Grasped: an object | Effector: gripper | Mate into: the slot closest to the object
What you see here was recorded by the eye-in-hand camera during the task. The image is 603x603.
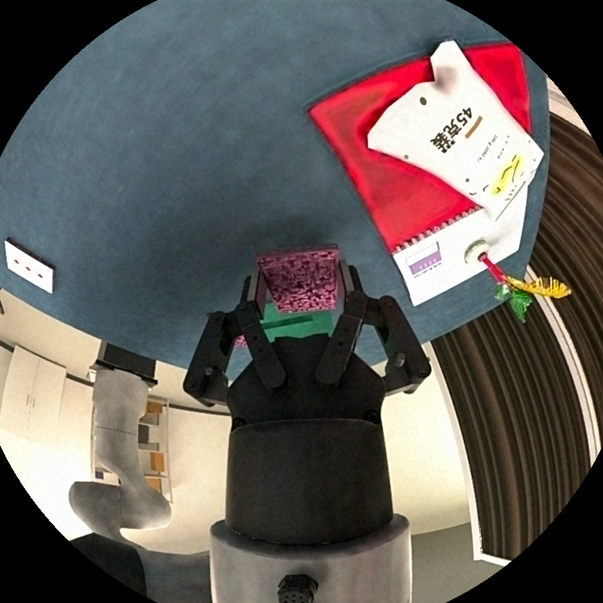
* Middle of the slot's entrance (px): (286, 322)
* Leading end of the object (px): (307, 308)
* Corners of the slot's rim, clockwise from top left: (260, 323), (312, 314), (313, 320), (261, 330)
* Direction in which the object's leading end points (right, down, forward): [0.10, 0.48, 0.87]
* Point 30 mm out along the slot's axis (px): (282, 308)
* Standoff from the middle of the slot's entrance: 34.9 mm
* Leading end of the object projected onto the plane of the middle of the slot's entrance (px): (309, 325)
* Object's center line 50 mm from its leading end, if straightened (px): (301, 276)
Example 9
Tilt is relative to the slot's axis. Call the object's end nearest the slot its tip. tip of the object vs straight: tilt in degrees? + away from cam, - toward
+6°
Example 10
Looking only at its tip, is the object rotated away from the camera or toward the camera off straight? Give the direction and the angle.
Away from the camera, 6°
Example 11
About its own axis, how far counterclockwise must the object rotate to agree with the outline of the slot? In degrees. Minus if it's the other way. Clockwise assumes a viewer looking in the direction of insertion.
6
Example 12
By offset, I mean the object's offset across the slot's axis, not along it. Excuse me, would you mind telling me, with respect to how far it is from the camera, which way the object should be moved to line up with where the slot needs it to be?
Farther from the camera
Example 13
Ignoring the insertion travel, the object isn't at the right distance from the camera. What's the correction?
Move it farther from the camera.
